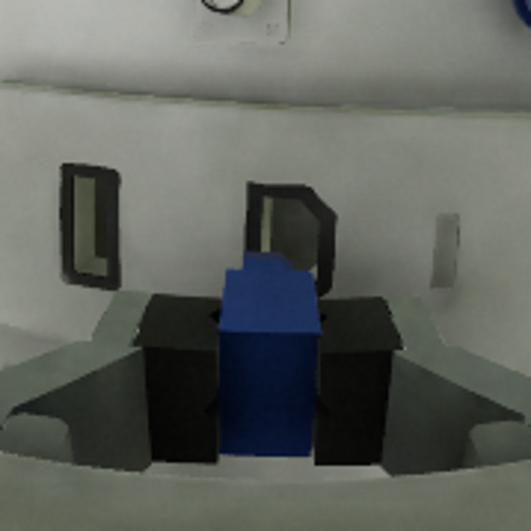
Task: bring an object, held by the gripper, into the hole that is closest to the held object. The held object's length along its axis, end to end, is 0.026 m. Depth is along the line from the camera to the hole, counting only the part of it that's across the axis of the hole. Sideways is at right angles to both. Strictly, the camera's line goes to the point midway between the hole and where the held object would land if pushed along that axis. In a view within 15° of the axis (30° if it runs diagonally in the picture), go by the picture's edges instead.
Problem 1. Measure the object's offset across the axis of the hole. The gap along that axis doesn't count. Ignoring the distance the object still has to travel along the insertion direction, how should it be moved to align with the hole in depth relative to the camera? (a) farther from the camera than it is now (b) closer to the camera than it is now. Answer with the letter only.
b
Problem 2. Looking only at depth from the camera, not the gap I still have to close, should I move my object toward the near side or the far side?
Toward the near side.
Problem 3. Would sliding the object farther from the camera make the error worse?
Yes
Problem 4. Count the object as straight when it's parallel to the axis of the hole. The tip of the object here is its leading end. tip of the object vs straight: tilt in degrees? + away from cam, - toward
-5.3°
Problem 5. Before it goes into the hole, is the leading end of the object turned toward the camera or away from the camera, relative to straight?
toward
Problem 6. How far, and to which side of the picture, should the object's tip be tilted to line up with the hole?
11.5° to the right
